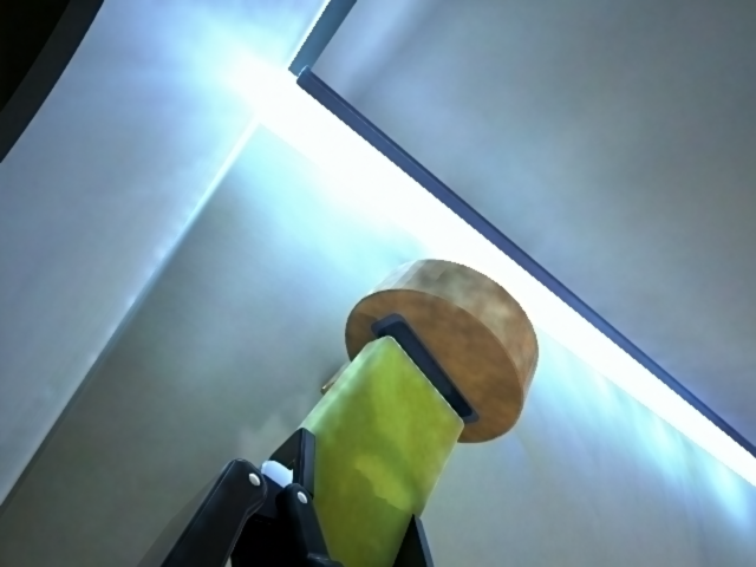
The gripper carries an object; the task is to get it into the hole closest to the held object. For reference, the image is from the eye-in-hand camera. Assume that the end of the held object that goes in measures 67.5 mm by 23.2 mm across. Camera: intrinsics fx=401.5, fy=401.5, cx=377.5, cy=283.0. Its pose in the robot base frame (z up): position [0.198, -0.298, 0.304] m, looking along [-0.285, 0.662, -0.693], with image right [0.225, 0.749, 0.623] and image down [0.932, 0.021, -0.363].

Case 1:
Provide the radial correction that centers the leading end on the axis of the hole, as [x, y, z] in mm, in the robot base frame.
[0.3, 0.2, 0.2]
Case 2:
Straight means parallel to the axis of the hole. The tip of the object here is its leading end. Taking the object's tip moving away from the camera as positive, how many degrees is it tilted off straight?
-5°
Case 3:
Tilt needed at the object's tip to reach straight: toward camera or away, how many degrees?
Away, 5°
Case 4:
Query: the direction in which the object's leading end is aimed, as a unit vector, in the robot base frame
[-0.59, 0.81, 0.07]
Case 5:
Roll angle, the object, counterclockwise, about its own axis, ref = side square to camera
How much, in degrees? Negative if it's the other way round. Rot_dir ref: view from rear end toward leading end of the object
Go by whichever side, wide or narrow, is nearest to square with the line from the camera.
-27
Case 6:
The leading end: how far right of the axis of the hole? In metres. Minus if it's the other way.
-0.0004
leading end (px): [417, 381]
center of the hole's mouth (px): [424, 372]
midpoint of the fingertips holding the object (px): [346, 481]
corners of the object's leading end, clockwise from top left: [369, 341], [391, 332], [466, 422], [440, 424]
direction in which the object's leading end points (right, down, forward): [0.52, -0.55, 0.65]
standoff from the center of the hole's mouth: 0.0080 m
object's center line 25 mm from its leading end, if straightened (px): [395, 414]
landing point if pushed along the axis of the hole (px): [423, 372]
